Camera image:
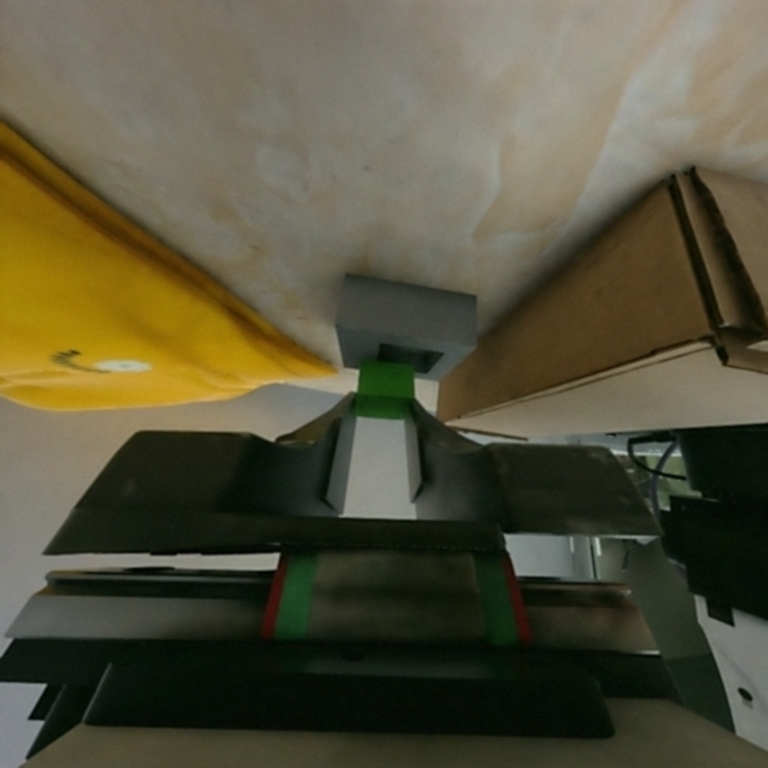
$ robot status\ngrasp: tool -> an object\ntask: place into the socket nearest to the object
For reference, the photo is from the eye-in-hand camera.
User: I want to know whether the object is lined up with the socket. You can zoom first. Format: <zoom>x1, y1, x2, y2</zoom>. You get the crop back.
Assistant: <zoom>300, 290, 490, 480</zoom>
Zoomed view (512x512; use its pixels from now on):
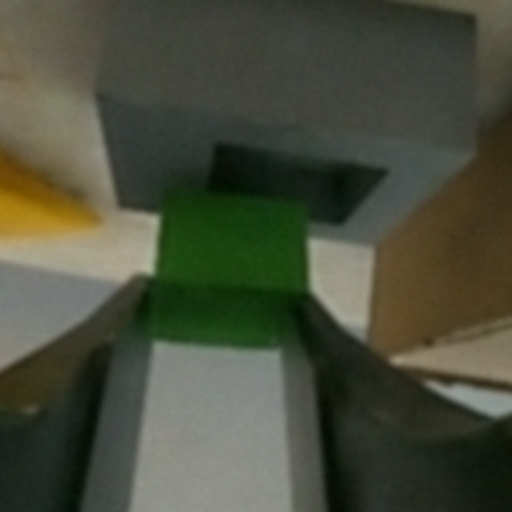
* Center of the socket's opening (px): (286, 190)
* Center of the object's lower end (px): (224, 233)
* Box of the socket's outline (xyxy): [203, 141, 392, 227]
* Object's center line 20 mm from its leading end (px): (222, 309)
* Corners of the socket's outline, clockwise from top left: (214, 141), (392, 169), (342, 227), (203, 206)
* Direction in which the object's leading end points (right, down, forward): [0.02, -0.86, 0.52]
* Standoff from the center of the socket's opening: 5.9 mm
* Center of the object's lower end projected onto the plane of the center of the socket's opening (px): (227, 210)
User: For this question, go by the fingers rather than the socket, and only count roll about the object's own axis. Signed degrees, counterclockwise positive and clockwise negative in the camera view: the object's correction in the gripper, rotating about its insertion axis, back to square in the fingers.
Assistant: 9°
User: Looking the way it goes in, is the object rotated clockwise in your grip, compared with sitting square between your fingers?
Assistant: Yes
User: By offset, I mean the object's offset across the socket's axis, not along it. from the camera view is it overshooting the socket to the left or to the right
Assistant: to the left
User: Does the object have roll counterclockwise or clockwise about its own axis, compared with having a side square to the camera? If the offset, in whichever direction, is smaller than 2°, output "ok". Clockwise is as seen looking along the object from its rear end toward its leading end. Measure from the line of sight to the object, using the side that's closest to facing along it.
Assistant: Clockwise
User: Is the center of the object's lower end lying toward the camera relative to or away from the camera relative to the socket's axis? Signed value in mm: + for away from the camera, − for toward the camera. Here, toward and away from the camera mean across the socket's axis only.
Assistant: 16.4
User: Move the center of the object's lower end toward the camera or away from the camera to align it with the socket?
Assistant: Toward
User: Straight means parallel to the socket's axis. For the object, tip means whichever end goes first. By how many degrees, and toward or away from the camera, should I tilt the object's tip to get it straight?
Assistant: 14 degrees, toward the camera.
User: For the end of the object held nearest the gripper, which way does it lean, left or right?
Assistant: right
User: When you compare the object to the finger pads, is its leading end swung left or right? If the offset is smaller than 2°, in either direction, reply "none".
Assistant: none
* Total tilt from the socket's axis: 15°
